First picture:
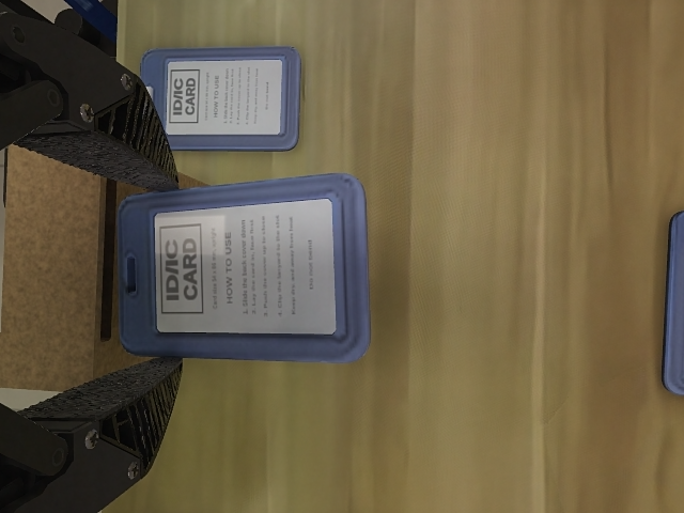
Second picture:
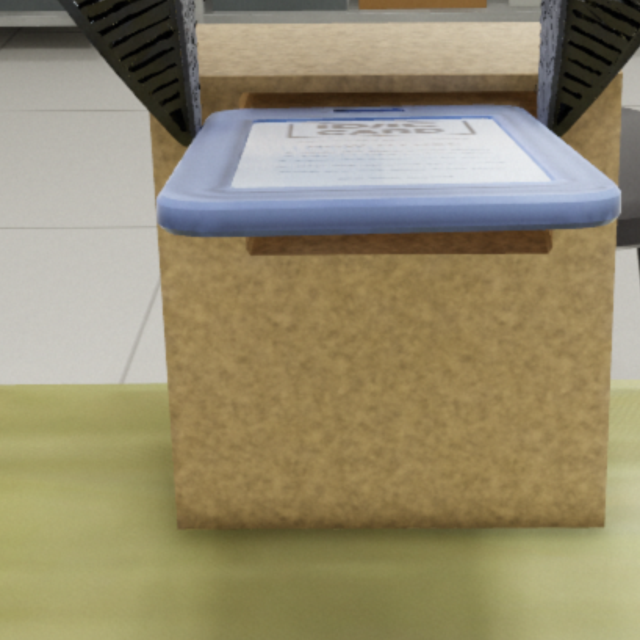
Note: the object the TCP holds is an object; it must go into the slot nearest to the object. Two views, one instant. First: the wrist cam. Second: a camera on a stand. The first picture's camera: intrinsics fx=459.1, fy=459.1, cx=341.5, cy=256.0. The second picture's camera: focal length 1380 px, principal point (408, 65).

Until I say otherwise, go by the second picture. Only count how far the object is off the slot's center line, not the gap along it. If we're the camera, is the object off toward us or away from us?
away from us
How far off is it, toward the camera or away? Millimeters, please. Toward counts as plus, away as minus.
-1 mm
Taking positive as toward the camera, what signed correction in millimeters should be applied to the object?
+1 mm
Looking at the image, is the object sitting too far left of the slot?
Yes
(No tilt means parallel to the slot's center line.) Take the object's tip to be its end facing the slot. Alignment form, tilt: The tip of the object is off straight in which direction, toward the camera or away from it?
The tip is off straight by 12° away from the camera.
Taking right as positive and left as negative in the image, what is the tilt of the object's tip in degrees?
-3°
